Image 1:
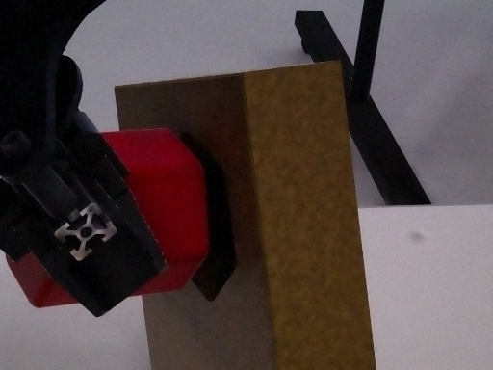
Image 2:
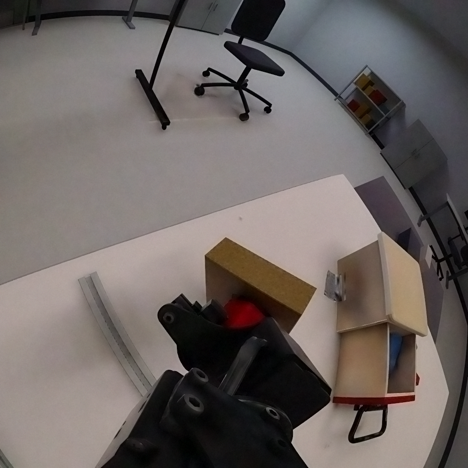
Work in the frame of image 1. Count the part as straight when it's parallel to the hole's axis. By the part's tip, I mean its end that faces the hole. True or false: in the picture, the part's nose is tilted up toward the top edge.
False

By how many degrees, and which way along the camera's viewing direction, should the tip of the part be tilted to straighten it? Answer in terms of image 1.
2° toward the camera

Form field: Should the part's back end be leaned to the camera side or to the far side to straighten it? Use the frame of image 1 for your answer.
The back end should be leaned 2° to the far side.

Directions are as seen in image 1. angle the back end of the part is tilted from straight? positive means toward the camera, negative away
+2°

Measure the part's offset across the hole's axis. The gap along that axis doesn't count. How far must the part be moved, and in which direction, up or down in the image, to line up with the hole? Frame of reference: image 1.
3 mm down

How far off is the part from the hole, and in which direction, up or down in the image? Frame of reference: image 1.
3 mm up

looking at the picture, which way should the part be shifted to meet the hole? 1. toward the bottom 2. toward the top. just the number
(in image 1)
1
